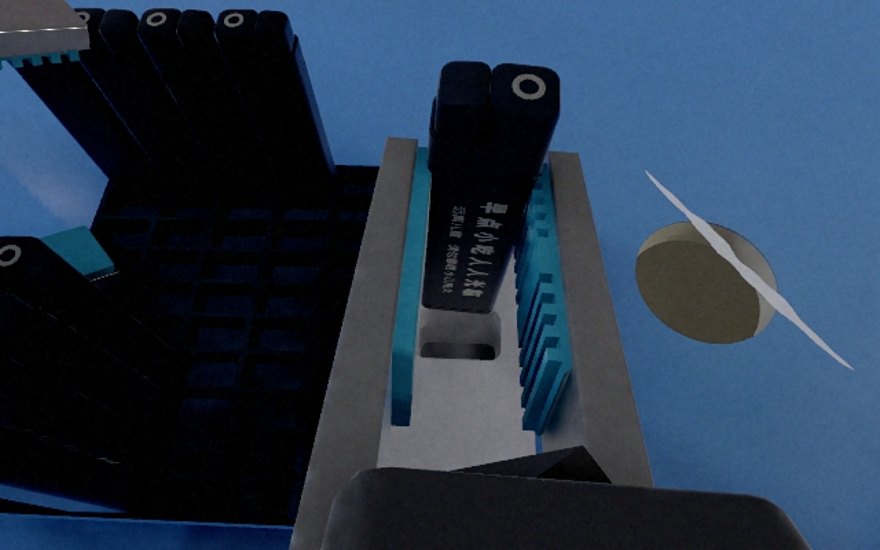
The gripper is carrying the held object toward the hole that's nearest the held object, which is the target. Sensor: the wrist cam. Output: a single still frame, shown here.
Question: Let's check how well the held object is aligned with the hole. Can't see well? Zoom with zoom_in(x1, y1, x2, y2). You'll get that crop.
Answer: zoom_in(300, 120, 590, 410)
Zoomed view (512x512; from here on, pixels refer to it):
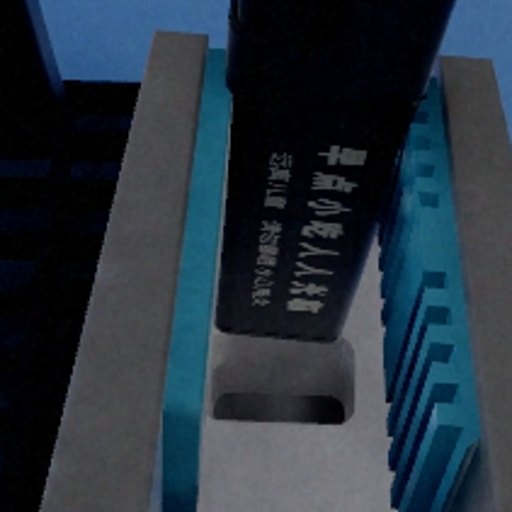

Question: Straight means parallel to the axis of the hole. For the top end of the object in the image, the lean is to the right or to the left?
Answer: right

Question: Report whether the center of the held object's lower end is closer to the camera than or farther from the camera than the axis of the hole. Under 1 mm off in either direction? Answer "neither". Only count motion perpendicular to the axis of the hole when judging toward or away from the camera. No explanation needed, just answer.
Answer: farther

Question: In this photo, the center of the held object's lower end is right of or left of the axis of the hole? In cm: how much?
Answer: 0.0 cm

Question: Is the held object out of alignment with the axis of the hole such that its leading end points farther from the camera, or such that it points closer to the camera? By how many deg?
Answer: 1 deg farther

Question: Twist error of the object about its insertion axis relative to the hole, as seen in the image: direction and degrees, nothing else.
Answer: clockwise 2°

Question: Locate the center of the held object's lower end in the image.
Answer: (278, 309)

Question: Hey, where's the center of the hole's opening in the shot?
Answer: (279, 377)

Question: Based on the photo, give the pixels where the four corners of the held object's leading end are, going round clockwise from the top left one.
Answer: (217, 271), (344, 284), (341, 348), (210, 334)

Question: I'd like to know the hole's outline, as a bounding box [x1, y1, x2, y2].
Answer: [200, 331, 355, 425]

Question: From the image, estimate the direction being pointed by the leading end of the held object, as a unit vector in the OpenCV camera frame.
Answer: [-0.05, 0.44, 0.89]

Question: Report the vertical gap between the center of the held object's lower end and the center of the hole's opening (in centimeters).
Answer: 1.2

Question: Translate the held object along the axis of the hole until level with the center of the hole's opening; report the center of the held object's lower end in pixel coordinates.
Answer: (278, 339)

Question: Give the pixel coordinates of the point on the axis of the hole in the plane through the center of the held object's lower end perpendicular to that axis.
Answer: (279, 348)

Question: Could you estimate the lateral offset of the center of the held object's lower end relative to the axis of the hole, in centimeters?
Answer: 0.7

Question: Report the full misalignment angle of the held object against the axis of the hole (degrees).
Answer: 5
